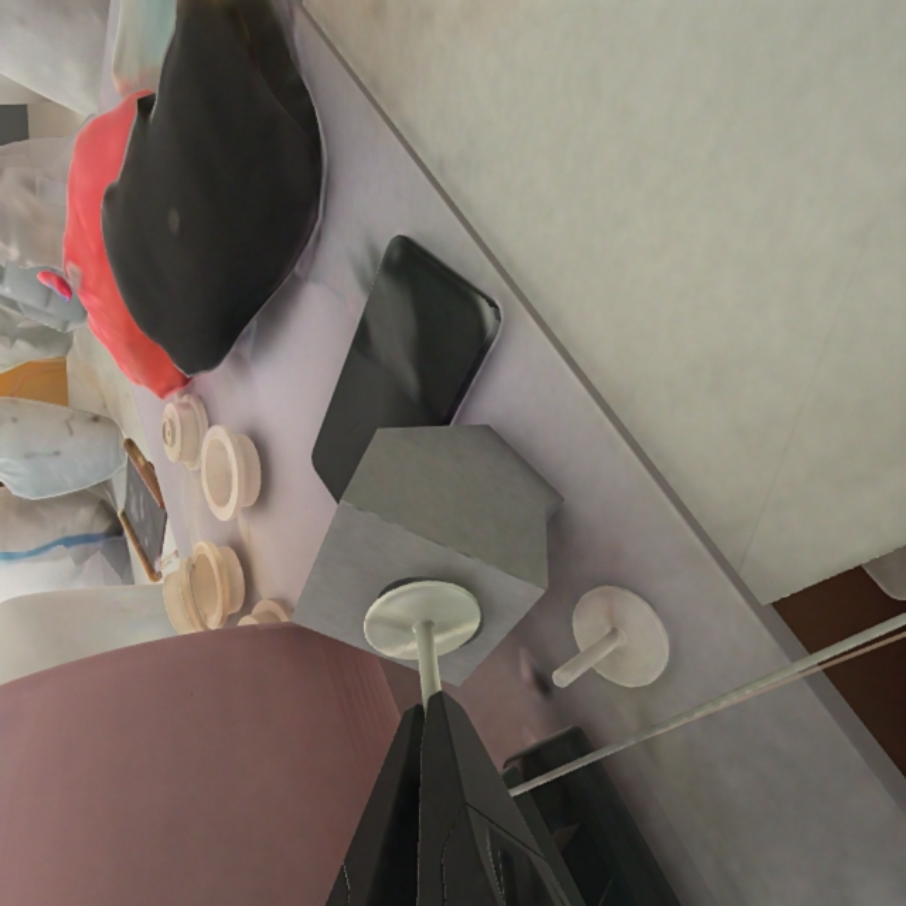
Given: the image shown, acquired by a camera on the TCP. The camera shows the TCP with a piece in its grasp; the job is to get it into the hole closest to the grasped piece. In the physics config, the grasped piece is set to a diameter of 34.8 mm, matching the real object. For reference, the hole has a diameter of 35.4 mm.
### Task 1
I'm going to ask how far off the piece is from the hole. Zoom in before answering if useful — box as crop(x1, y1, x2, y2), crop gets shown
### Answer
crop(310, 490, 550, 730)
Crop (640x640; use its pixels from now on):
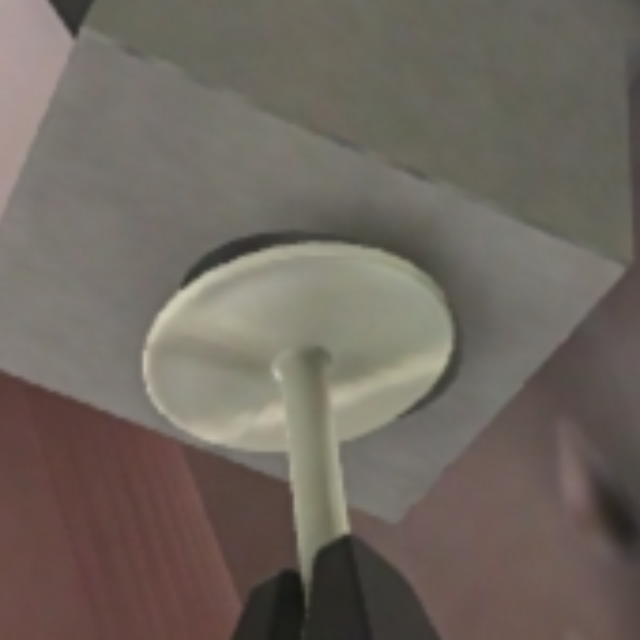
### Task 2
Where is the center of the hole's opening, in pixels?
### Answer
(318, 333)
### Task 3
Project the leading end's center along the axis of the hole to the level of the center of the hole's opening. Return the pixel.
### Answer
(311, 293)
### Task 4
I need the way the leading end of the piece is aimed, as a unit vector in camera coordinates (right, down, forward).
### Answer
[-0.15, -0.56, 0.81]
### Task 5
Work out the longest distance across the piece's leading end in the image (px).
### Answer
310
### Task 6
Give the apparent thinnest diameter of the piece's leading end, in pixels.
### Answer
192
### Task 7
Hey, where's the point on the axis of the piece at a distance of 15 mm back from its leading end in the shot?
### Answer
(314, 465)
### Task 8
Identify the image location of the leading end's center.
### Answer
(299, 344)
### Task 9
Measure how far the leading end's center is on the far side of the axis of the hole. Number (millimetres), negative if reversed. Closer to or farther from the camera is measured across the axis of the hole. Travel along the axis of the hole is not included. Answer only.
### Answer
-7
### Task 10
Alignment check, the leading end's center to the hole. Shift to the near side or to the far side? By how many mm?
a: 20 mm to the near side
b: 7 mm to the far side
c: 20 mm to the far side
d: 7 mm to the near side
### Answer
b
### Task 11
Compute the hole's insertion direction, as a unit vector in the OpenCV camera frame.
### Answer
[0.13, -0.55, 0.83]
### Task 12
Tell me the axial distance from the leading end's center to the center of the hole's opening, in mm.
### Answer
7
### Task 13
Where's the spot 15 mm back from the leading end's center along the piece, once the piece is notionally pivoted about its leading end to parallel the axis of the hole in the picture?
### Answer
(273, 464)
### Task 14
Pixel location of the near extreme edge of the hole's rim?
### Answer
(340, 235)
